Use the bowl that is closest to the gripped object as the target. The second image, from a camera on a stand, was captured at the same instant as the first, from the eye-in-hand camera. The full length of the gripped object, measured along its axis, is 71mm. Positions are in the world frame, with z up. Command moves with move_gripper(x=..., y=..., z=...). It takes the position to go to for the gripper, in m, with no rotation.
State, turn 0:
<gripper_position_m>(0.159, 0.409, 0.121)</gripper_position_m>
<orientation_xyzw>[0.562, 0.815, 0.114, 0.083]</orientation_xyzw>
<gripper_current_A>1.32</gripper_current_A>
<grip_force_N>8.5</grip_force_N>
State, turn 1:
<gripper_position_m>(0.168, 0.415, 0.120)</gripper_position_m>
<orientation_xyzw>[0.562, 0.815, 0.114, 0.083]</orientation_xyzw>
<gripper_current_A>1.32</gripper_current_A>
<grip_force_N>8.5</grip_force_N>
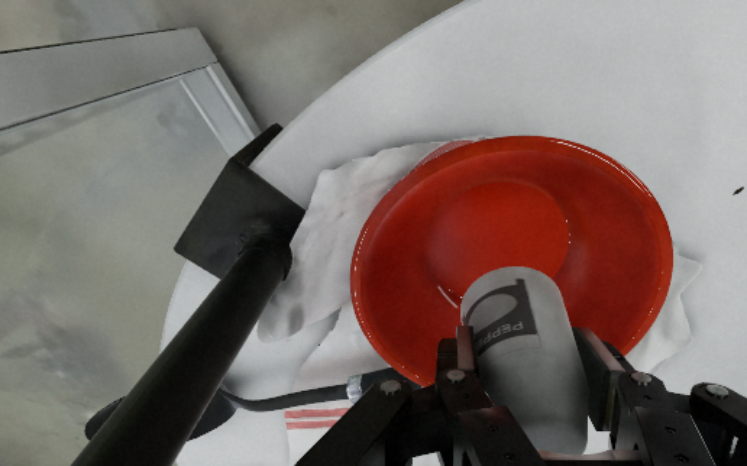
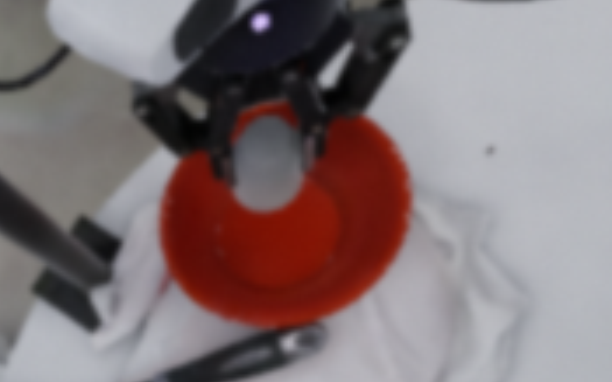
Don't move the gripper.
move_gripper(x=0.168, y=0.415, z=0.120)

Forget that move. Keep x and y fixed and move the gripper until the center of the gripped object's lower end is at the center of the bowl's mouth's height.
move_gripper(x=0.168, y=0.415, z=0.090)
